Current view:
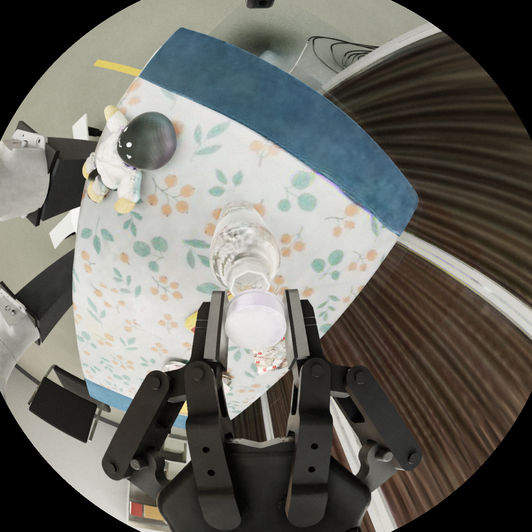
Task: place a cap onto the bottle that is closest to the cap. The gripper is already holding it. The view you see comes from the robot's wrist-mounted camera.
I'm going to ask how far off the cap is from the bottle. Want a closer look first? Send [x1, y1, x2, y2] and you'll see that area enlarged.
[190, 260, 310, 380]
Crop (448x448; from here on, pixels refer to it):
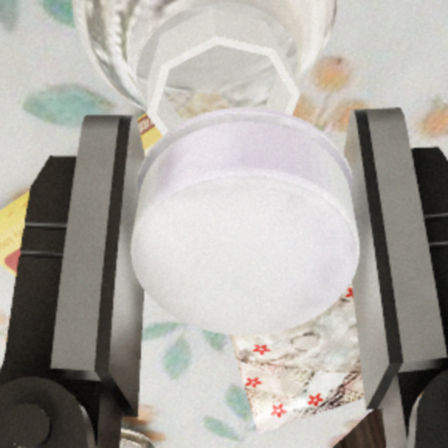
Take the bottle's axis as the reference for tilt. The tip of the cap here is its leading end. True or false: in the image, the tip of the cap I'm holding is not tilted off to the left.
True
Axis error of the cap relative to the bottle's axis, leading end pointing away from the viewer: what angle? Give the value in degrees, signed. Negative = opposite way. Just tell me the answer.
1
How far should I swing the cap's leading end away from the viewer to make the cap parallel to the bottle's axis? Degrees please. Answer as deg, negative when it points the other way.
-1
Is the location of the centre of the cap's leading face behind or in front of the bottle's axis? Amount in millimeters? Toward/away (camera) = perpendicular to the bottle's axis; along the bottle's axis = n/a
1.6 mm behind
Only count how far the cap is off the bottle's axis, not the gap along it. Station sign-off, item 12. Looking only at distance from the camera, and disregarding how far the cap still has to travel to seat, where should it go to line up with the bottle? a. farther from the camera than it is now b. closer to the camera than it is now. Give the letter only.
b
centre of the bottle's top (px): (224, 104)
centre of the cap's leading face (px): (245, 198)
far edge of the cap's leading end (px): (258, 274)
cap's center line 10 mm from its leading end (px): (245, 245)
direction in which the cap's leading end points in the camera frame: [-0.05, -0.44, 0.90]
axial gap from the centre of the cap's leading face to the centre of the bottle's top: 23.1 mm
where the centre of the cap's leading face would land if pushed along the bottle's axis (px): (229, 112)
